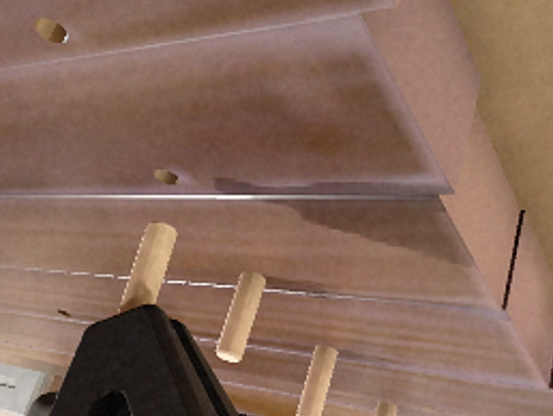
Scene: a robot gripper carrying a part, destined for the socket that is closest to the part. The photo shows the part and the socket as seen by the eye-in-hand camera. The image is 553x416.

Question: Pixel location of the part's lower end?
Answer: (163, 227)
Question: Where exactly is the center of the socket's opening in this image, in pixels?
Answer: (167, 177)
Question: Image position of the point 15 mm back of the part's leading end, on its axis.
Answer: (137, 305)
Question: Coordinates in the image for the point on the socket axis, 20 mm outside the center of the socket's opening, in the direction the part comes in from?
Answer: (130, 273)
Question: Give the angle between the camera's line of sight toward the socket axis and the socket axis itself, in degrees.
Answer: 64°
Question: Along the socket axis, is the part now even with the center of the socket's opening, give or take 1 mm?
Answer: No
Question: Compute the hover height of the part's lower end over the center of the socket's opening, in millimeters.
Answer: 10 mm
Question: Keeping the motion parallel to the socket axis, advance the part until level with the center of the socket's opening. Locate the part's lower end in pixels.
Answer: (181, 177)
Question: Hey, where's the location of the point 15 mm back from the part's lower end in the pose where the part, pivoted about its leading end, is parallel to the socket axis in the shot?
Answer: (134, 302)
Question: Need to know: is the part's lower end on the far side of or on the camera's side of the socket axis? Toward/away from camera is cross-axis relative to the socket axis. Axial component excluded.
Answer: Camera's side
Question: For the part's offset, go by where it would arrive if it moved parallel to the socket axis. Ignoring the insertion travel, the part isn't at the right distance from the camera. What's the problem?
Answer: It's too close to the camera.
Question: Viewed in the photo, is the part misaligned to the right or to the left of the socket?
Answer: Right
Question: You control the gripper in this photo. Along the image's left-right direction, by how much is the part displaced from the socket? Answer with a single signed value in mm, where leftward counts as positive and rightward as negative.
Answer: -3 mm
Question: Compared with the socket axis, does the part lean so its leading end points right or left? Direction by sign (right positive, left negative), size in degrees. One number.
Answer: -2
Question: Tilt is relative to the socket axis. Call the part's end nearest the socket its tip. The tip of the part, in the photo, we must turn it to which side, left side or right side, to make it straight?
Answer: right
